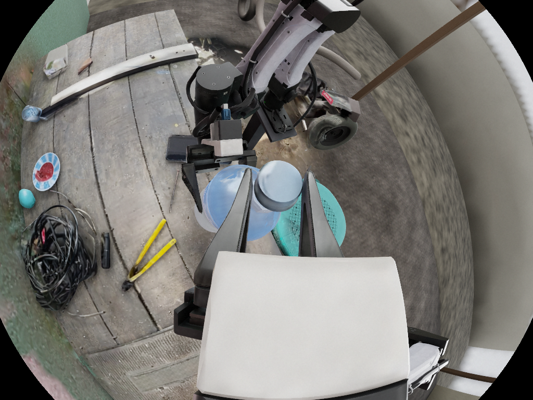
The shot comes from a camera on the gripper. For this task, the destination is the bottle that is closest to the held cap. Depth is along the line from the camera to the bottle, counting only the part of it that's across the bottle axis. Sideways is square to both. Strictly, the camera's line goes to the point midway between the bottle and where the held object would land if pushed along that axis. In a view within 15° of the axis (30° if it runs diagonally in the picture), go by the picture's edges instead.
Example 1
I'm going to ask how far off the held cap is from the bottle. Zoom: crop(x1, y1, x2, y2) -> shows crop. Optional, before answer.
crop(220, 130, 320, 230)
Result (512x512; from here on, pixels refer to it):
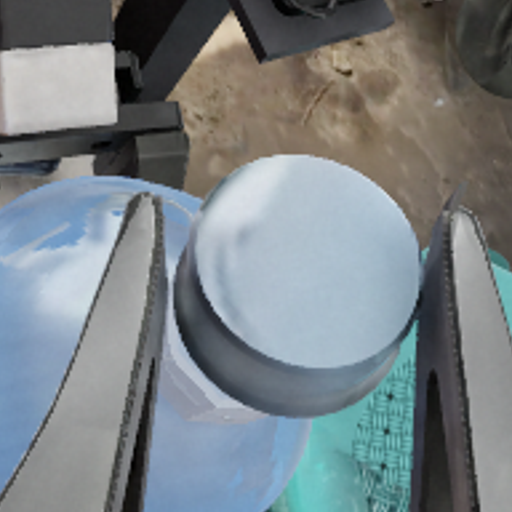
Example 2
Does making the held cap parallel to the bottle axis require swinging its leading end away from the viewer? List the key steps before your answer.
Leading end at (289, 305)
20 mm back along its center line: (318, 257)
If it were straight, that would be at (351, 269)
The difference has a component of 20.0 px toward the viewer
At about 6.8 px/mm, that's 20.0 / 6.8 = 2.9 mm
Its rear end leans asin(2.9 / 20) = 8° that way, so its leading end points away from the viewer
Final answer: No
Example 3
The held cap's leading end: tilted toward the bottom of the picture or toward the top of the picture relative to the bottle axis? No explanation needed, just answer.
Down
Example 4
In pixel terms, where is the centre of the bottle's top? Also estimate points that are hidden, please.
(253, 325)
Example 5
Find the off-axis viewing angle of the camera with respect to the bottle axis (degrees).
25 deg
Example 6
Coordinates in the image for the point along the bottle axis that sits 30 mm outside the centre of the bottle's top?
(337, 276)
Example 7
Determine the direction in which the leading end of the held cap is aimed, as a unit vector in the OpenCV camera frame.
[-0.14, 0.26, 0.96]
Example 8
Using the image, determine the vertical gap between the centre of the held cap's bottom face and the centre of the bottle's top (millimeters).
13.5 mm
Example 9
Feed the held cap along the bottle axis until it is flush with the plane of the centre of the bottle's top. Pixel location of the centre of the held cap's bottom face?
(255, 325)
